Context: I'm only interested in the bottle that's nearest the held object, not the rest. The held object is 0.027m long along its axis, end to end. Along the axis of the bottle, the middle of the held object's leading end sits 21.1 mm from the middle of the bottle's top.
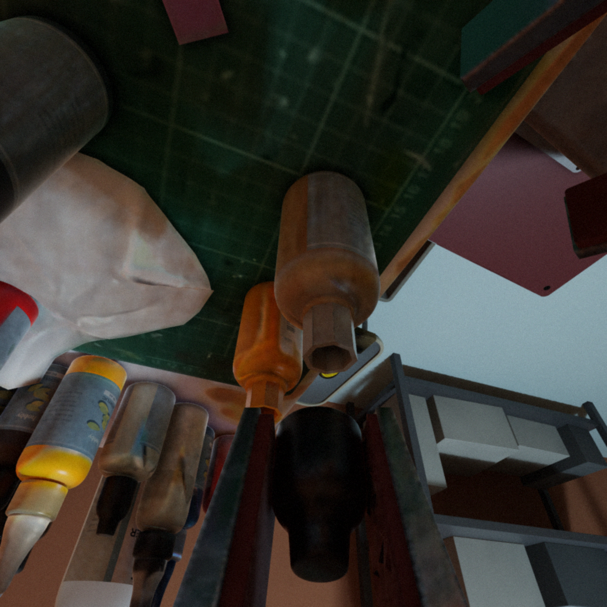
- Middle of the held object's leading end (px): [318, 435]
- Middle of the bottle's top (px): [330, 358]
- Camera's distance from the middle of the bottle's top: 9.9 cm
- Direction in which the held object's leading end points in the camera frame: [0.03, -0.50, 0.86]
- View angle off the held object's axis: 50 degrees
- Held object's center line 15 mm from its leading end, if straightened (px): [319, 507]
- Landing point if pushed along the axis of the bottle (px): [317, 359]
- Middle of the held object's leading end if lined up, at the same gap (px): [333, 434]
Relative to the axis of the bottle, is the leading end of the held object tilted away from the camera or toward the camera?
Away
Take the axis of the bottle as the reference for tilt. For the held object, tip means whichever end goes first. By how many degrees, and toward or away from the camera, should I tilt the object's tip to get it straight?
15 degrees, toward the camera.
